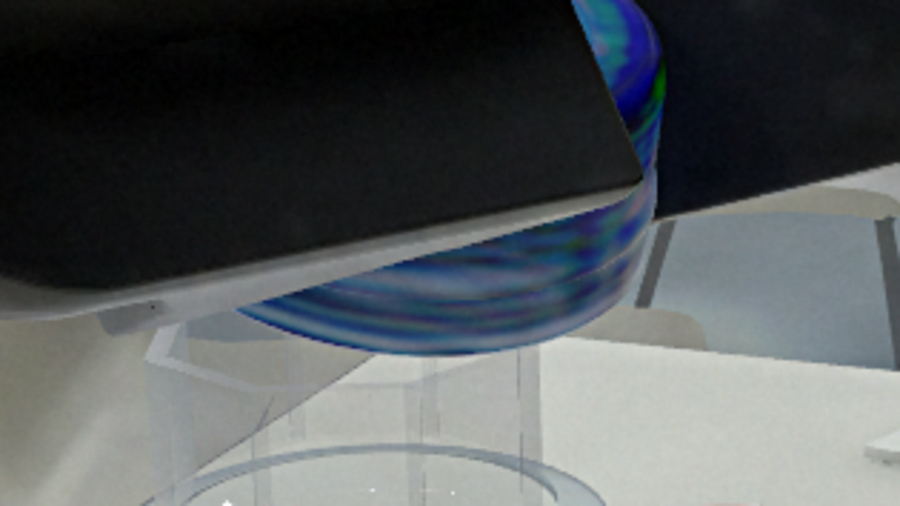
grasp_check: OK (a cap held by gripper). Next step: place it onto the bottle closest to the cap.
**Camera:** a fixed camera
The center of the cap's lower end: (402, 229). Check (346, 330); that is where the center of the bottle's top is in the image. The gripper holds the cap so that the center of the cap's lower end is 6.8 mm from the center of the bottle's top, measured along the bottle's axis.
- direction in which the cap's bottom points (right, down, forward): [-0.13, 0.85, 0.52]
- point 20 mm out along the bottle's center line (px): (330, 34)
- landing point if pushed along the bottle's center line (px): (406, 328)

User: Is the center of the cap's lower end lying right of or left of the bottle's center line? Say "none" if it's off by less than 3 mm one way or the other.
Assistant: right

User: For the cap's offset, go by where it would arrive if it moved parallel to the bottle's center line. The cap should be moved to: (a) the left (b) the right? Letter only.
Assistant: a

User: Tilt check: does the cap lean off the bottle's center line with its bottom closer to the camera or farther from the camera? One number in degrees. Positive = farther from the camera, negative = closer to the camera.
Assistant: 15.0

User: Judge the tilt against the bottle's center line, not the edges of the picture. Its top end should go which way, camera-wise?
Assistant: Away from the camera.

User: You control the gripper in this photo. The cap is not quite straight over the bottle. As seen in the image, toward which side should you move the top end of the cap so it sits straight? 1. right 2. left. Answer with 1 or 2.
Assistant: 2

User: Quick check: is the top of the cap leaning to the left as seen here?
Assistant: No.
